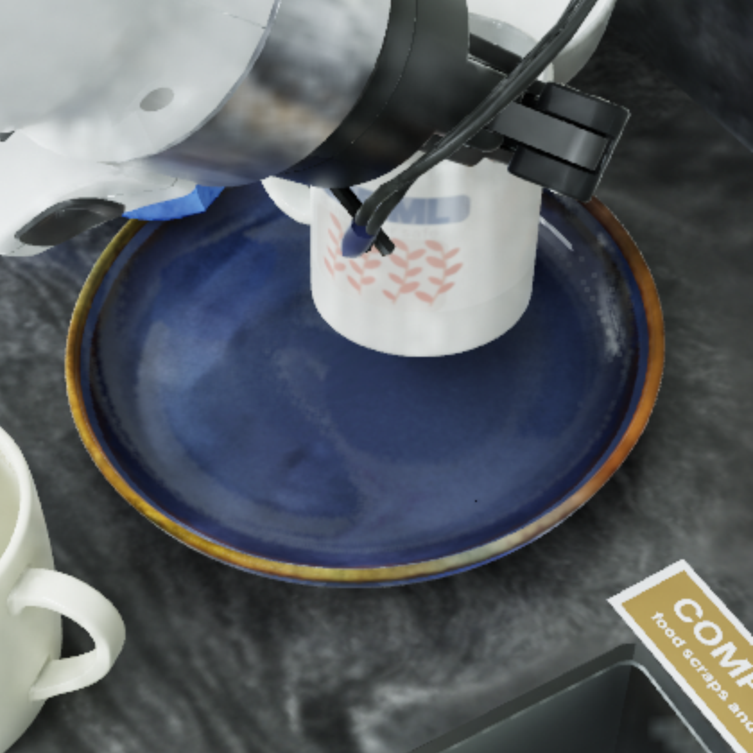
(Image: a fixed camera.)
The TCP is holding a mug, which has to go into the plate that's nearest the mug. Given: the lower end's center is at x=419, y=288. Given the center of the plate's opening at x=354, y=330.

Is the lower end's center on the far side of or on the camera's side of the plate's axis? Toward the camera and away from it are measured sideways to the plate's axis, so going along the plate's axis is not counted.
far side

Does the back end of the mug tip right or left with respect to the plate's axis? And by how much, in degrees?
3° right

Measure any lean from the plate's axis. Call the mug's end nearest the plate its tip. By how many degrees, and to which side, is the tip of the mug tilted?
3° to the left

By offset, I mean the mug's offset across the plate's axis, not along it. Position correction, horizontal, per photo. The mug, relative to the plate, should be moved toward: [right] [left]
Left

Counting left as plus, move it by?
25.3 mm

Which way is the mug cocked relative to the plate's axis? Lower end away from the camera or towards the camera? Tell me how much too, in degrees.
10° towards

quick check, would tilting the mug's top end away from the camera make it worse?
yes
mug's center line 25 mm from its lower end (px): x=422, y=235
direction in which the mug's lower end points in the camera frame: [0.12, 0.70, 0.70]
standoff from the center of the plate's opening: 12.2 mm
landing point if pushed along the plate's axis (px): x=420, y=309
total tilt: 11°
